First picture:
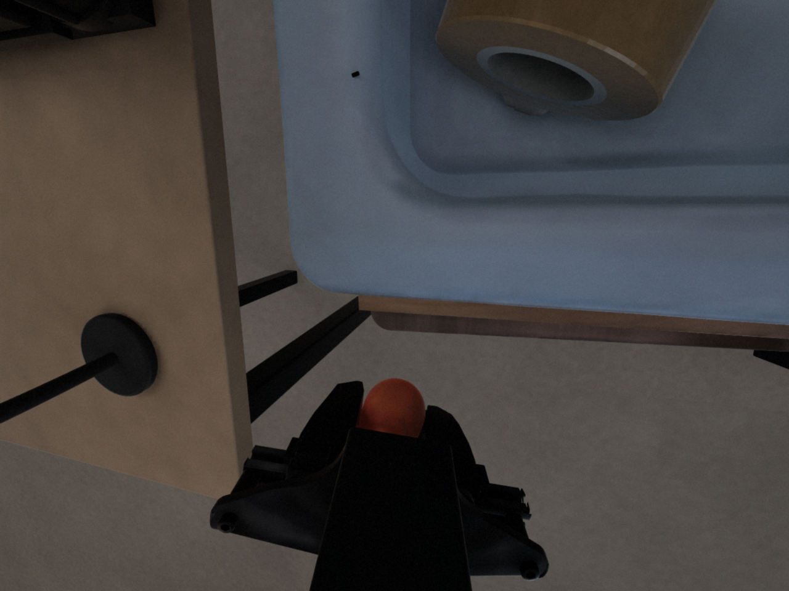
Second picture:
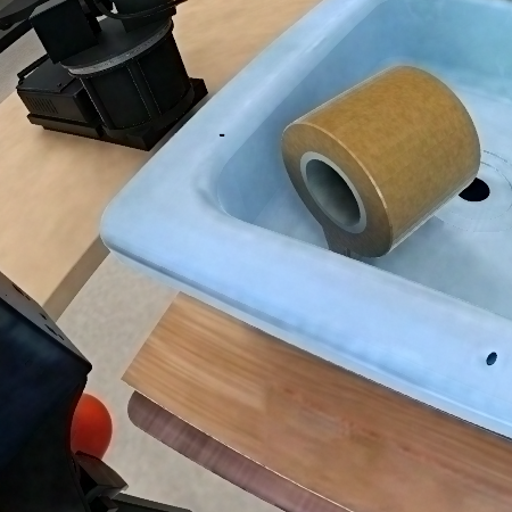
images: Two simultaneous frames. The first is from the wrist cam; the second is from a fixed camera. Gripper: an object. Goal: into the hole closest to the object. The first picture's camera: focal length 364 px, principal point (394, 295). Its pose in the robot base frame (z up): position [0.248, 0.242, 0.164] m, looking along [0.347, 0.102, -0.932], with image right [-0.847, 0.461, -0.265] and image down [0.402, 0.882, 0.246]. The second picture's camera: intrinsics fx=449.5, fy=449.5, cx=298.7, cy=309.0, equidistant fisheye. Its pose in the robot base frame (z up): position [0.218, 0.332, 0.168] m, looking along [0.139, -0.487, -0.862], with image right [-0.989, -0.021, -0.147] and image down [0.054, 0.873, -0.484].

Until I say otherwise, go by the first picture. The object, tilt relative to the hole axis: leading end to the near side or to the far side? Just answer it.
Near side

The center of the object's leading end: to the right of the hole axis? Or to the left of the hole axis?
Left

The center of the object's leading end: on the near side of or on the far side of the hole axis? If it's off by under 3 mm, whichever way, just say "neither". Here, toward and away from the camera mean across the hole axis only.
Far side

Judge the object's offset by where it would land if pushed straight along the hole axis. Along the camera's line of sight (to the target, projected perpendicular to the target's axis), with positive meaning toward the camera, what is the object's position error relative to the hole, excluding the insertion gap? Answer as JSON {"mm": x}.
{"mm": -12.3}
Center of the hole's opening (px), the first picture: (538, 78)
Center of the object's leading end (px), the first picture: (398, 395)
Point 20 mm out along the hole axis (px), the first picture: (505, 156)
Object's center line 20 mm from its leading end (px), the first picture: (391, 417)
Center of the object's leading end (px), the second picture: (90, 403)
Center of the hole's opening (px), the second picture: (332, 193)
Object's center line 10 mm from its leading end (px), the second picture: (80, 422)
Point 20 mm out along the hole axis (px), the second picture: (289, 224)
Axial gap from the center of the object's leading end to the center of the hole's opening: 112.9 mm
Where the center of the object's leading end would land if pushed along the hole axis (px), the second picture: (331, 213)
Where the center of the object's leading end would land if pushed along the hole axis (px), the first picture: (528, 89)

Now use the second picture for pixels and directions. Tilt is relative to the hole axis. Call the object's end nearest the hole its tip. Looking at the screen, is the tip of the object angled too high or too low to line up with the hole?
Too high

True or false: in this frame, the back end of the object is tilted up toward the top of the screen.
False
